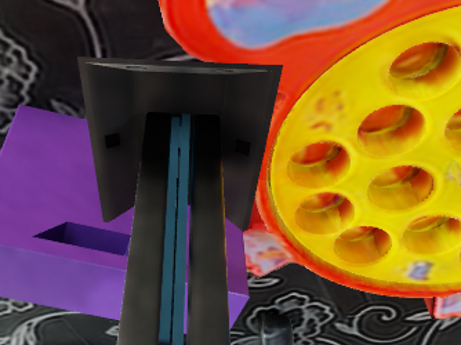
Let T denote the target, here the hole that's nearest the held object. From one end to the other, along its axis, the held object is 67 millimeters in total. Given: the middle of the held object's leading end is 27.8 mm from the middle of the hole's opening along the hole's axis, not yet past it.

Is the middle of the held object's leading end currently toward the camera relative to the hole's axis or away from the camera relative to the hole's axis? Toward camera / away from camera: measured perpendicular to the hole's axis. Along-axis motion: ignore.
Toward
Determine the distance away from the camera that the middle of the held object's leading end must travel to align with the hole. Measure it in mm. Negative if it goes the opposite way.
4.4
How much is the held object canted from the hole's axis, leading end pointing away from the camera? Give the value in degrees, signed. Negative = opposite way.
15
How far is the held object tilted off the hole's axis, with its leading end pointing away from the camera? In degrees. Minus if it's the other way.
15
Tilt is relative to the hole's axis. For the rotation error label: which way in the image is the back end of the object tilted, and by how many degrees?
Left, 12°
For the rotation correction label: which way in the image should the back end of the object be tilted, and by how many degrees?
Right, 12°
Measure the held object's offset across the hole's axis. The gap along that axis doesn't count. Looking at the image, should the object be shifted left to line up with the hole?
Yes
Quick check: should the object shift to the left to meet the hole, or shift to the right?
It should shift to the left.
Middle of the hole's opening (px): (97, 239)
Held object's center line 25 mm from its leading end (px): (176, 164)
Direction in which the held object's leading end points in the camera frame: [0.03, 0.68, 0.73]
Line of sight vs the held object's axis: 30°
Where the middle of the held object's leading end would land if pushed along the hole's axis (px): (151, 271)
